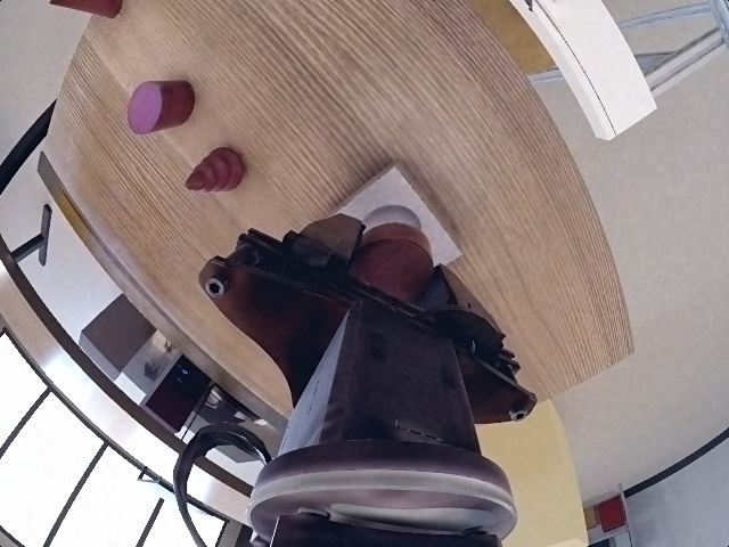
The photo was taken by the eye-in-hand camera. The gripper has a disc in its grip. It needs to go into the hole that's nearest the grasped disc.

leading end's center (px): [389, 259]
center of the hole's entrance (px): [388, 234]
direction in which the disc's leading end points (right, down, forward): [0.13, -0.51, 0.85]
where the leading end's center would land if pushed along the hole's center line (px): [396, 217]
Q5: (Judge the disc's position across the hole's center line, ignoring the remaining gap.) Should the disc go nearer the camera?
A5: No
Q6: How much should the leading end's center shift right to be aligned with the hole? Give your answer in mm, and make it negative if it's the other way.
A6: -3.0
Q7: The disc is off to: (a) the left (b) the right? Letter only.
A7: b
